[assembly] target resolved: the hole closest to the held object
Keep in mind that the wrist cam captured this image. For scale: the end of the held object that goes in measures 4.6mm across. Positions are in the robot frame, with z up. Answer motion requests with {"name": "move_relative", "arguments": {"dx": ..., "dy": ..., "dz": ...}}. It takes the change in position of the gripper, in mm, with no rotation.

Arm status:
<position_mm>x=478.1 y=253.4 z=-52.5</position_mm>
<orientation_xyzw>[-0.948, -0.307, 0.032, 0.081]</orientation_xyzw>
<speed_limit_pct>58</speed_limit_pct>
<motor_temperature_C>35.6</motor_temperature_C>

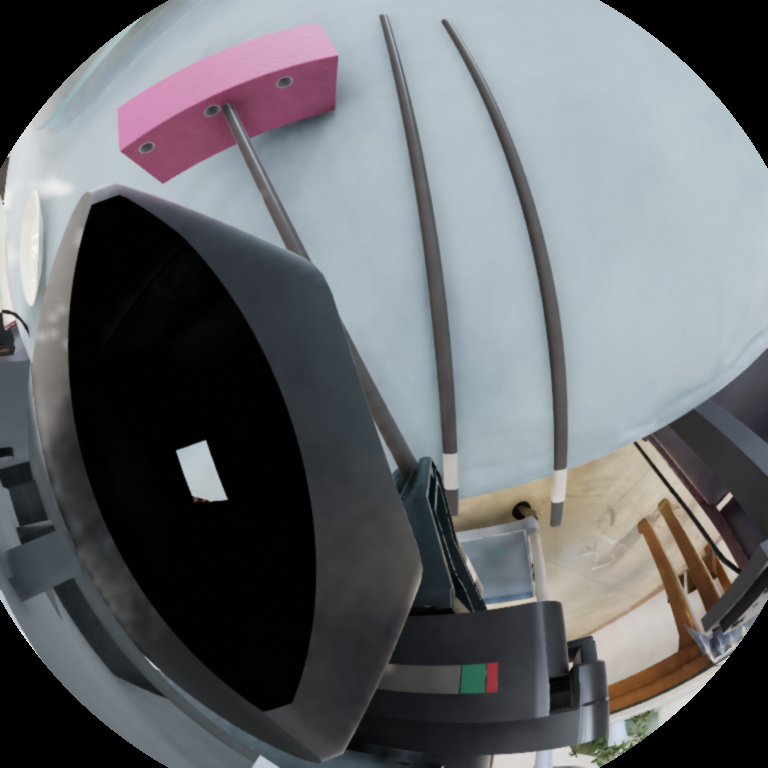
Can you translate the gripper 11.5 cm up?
{"name": "move_relative", "arguments": {"dx": 0.0, "dy": 0.0, "dz": 115.0}}
